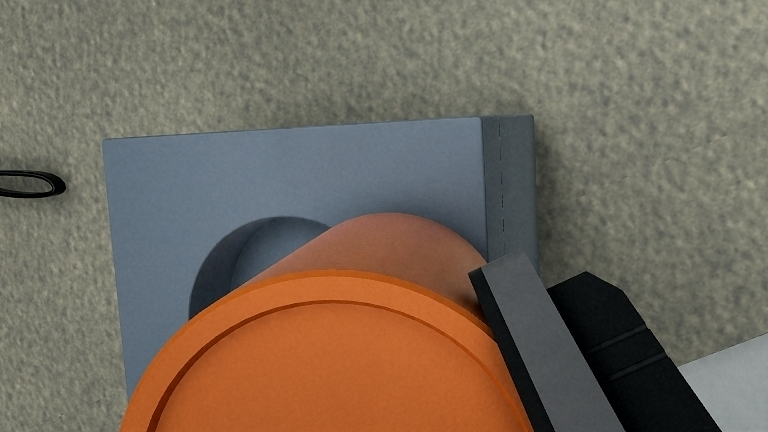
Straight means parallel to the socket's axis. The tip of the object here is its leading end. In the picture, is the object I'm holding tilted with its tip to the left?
Yes
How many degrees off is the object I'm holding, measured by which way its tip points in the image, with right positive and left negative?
-14°
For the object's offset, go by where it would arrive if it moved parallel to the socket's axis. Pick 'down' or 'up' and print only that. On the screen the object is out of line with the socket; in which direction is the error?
up
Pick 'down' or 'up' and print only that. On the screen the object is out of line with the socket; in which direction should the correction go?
down
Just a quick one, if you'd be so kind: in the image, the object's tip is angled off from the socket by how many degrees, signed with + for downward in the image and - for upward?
+3°
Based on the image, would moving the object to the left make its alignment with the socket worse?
No
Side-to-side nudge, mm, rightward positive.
-25.6 mm
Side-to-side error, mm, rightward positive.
25.6 mm
